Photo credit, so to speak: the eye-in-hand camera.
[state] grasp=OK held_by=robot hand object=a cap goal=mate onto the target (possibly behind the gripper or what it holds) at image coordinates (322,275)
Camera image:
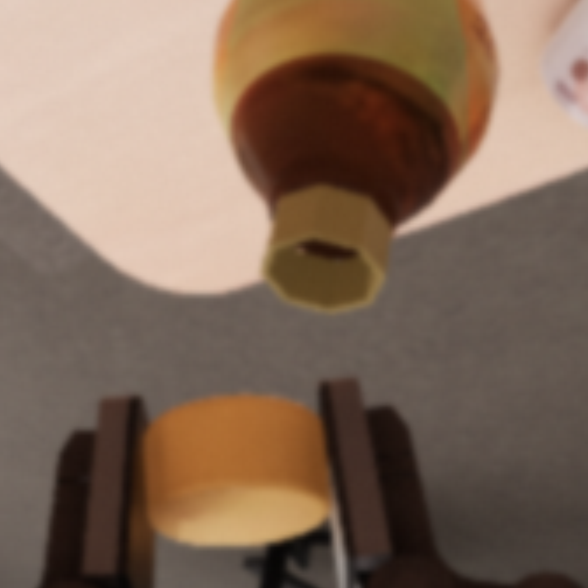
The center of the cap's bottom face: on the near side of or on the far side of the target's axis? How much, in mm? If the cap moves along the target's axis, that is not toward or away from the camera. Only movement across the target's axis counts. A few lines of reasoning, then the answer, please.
Leading end at [233, 432], target at [322, 275]
Gap along the axis ≈ 40.1 mm
Pushed straight on, it lands at [274, 255]
Its miss has a component of 10.6 px to the near side
Scale that way ≈ 3.07 px/mm
Offset = 10.6 / 3.07 = 3.5 mm
Answer: near side, 3.5 mm

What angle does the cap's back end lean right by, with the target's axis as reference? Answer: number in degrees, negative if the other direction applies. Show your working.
Leading end at [233, 432]
10 mm back along its center line: [237, 485]
If it were straight, that would be at [221, 483]
The difference has a component of 15.9 px right
At about 6.02 px/mm, that's 15.9 / 6.02 = 2.6 mm
Its back end leans asin(2.6 / 10) = 15° that way, so its leading end points left
Answer: 15

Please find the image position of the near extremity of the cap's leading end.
[240, 391]

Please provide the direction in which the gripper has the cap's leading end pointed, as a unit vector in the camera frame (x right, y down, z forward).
[-0.06, -0.70, 0.71]

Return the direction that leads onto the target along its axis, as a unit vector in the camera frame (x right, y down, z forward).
[0.20, -0.66, 0.72]
